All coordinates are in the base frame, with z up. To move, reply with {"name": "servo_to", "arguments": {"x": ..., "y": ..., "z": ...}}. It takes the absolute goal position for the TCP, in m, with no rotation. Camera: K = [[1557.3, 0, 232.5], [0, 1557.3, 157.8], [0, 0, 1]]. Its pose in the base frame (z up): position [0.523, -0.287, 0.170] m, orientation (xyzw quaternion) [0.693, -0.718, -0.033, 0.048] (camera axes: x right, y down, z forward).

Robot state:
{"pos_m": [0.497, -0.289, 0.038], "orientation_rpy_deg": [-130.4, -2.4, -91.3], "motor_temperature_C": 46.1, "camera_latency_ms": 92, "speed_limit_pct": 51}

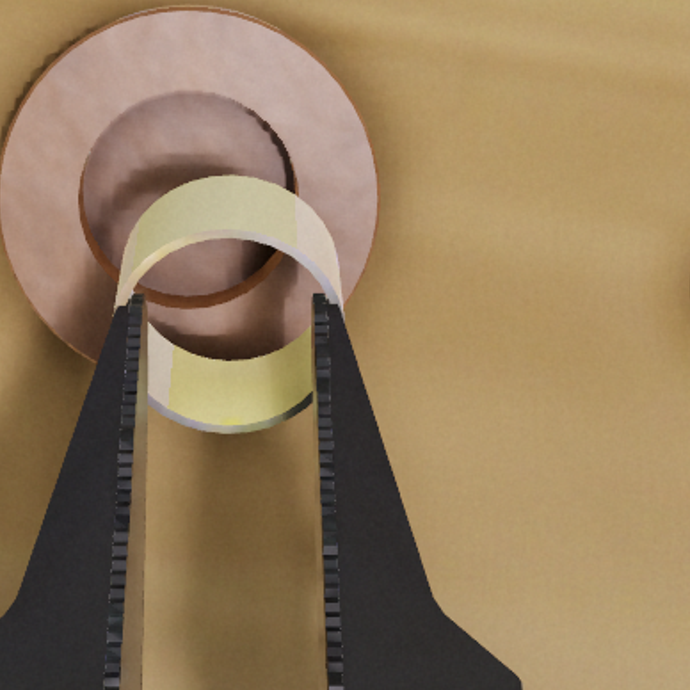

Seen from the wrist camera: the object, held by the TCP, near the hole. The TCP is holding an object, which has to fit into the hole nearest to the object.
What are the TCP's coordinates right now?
[0.497, -0.289, 0.038]

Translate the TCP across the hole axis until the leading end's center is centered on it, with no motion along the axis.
{"name": "servo_to", "arguments": {"x": 0.501, "y": -0.285, "z": 0.038}}
